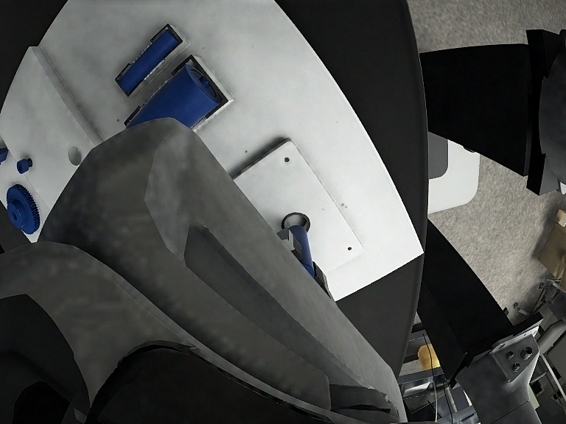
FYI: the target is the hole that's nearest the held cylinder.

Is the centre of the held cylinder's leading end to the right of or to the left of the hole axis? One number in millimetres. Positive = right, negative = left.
-0.5
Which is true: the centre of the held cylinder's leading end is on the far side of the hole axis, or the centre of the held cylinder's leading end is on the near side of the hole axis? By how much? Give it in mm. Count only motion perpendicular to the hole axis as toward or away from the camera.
Far side, 4.7 mm
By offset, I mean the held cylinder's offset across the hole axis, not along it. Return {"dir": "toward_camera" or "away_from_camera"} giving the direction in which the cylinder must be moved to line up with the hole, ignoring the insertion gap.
{"dir": "toward_camera"}
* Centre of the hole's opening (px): [295, 225]
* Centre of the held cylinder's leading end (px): [296, 234]
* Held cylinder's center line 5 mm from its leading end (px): [296, 237]
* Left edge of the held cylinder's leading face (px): [285, 235]
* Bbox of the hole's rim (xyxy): [284, 214, 307, 234]
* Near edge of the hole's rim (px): [295, 214]
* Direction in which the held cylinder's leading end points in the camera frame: [-0.01, -0.39, 0.92]
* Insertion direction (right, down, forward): [0.00, -0.46, 0.89]
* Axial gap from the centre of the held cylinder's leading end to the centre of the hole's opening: 6.1 mm
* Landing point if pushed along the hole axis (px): [295, 230]
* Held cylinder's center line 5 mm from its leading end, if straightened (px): [296, 238]
